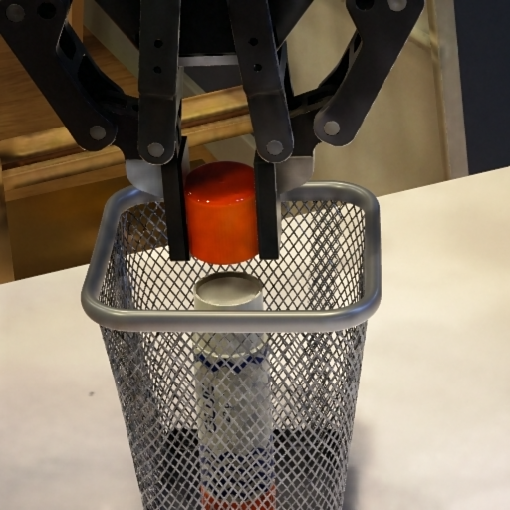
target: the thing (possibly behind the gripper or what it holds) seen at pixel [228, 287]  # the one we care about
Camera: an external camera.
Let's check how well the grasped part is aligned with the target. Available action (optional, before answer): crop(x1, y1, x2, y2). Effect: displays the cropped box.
crop(140, 140, 350, 350)
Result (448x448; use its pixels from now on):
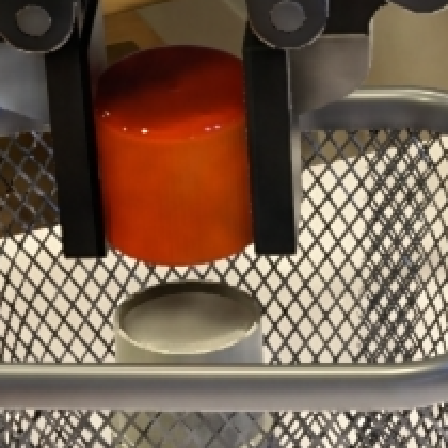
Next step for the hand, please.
Swing the grasped part's rear end 6° away from the viewer, pivoting on its lower end. Move the grasped part 4 mm toward the viewer. Then guide it straight on.
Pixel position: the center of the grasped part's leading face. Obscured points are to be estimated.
[185, 217]
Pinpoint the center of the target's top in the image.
[187, 315]
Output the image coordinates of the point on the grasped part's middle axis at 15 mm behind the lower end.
[179, 138]
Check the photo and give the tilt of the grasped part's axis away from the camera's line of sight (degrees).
55°
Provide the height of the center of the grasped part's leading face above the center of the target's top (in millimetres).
15 mm
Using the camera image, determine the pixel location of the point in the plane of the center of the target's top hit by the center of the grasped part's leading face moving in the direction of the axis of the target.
[189, 302]
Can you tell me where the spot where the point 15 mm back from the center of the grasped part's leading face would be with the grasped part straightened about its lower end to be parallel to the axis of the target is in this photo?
[180, 132]
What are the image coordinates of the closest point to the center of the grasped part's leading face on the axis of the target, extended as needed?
[183, 230]
